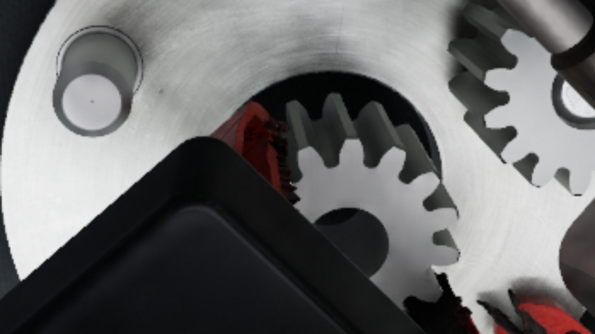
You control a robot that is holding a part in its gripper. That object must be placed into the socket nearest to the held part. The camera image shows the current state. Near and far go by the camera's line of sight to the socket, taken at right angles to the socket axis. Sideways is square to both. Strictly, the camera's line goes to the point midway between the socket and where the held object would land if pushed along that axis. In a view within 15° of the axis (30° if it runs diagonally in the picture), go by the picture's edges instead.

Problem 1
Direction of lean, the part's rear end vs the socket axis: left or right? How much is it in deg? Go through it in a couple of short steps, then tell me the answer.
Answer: Leading end at (329, 191)
20 mm back along its center line: (342, 233)
If it were straight, that would be at (345, 229)
The difference has a component of 4.2 px left
At about 5.37 px/mm, that's 4.2 / 5.37 = 0.8 mm
Its rear end leans asin(0.8 / 20) = 2° that way, so its leading end points right
Answer: Left, 2°
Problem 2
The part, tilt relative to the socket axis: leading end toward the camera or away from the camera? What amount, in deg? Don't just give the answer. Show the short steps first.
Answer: If it were straight, the part would be seen about 23° from end-on
It's seen about 24° from end-on
Its rear end leans 24 - 23 = 1° away from the camera, so its leading end points toward the camera
Answer: Toward, 1°
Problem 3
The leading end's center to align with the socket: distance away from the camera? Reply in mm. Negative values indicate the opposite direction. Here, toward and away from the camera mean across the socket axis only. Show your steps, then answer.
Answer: Leading end at (329, 191), socket at (324, 186)
Gap along the axis ≈ 10.5 mm
Pushed straight in, it lands at (321, 173)
Its miss has a component of 12.6 px toward the camera
Scale that way ≈ 4.34 px/mm
Offset = 12.6 / 4.34 = 2.9 mm
Answer: 2.9
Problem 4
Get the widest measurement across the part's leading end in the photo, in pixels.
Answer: 207 px
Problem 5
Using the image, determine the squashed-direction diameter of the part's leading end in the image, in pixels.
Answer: 188 px
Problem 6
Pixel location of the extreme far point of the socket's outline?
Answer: (365, 284)
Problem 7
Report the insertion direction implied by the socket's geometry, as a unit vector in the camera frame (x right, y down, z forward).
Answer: [-0.08, -0.27, 0.96]
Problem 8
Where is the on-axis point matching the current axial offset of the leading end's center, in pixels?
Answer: (332, 204)
